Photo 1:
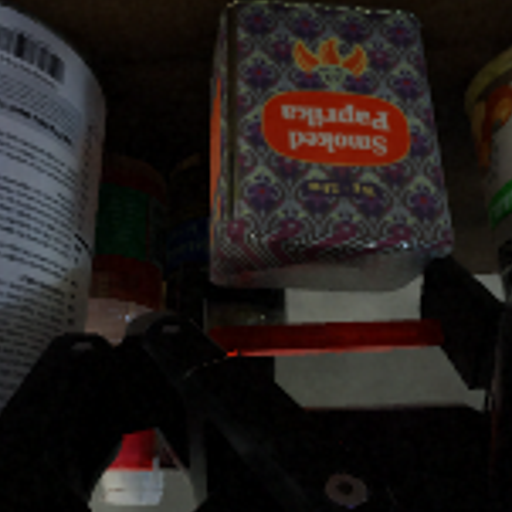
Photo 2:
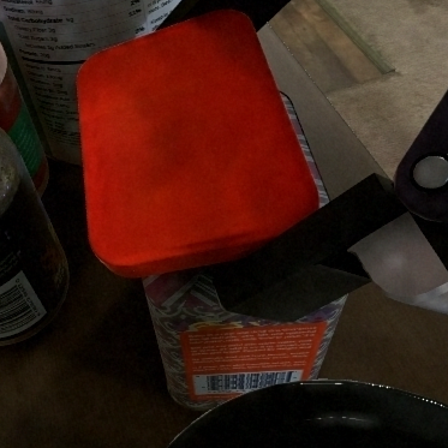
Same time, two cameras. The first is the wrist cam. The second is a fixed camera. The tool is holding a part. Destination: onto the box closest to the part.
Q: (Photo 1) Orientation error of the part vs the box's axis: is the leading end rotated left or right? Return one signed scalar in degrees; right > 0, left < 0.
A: -1
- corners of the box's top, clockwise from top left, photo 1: (221, 229), (465, 239), (398, 293), (208, 286)
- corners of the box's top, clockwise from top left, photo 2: (121, 111), (280, 82), (371, 290), (149, 313)
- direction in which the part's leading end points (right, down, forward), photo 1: [-0.04, -0.98, 0.19]

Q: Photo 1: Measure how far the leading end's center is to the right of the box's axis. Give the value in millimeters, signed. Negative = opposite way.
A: -4
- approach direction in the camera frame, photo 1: [0.01, -0.93, 0.36]
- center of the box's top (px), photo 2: (222, 184)
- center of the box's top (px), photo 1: (322, 265)

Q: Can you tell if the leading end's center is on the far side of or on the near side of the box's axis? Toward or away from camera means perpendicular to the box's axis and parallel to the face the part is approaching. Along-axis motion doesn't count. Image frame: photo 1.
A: far side

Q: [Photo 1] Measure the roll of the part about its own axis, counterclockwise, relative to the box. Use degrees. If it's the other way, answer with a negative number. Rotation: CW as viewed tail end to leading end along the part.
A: 0
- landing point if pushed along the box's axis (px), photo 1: (309, 275)
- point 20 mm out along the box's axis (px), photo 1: (326, 332)
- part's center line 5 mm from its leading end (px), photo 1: (313, 345)
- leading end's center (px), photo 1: (312, 328)
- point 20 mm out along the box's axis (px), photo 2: (222, 130)
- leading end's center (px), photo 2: (181, 141)
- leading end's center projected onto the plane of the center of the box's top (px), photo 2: (185, 184)

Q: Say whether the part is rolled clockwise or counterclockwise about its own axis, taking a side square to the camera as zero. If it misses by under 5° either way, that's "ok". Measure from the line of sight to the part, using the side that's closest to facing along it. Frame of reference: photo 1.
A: clockwise

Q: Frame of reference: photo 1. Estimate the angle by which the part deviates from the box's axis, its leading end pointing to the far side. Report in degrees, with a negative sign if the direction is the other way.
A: -11

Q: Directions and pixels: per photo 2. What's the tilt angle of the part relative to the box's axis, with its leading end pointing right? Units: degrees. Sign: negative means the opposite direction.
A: +9

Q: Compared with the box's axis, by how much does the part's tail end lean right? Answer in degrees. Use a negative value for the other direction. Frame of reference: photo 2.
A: -9
